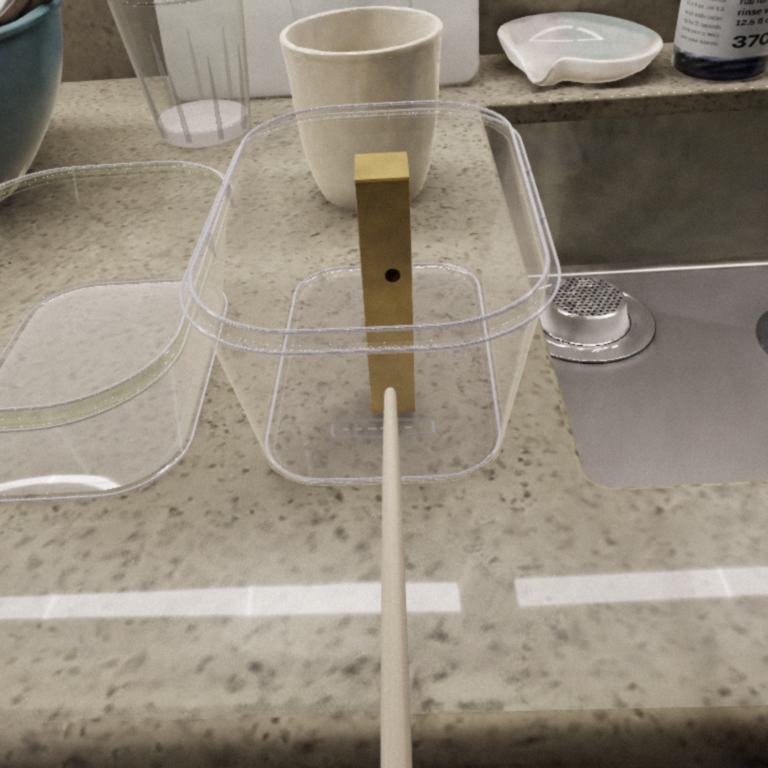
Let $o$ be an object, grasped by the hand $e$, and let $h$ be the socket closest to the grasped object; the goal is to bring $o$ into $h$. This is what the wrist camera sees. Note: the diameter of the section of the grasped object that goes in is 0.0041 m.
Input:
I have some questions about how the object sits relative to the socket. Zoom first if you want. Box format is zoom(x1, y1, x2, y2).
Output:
zoom(230, 230, 530, 530)
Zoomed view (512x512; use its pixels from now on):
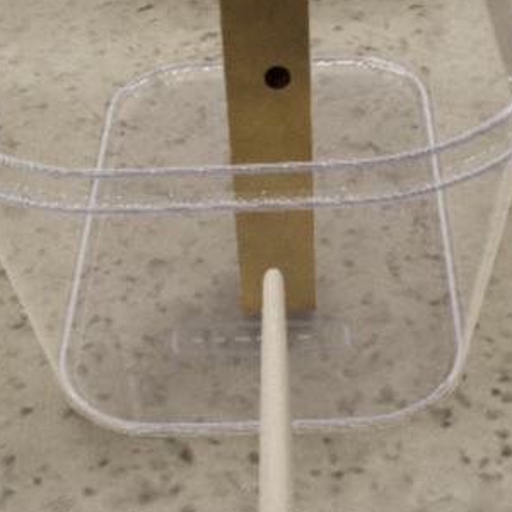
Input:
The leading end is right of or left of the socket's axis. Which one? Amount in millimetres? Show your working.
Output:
Leading end at (273, 272), socket at (277, 77)
Gap along the axis ≈ 64.1 mm
Pushed straight in, it lands at (264, 78)
Its miss has a component of 13.0 px left
Scale that way ≈ 4.74 px/mm
Offset = 13.0 / 4.74 = 2.7 mm
So: left, 2.7 mm
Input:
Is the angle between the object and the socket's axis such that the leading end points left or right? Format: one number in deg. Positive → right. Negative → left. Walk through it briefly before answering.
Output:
Leading end at (273, 272)
30 mm back along its center line: (275, 402)
If it were straight, that would be at (278, 395)
The difference has a component of 3.7 px left
At about 6.4 px/mm, that's 3.7 / 6.4 = 0.6 mm
Its tail end leans asin(0.6 / 30) = 1° that way, so its leading end points right
So: 1
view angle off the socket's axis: 31°
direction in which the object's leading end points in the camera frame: [-0.01, -0.67, 0.74]
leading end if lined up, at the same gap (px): (289, 271)
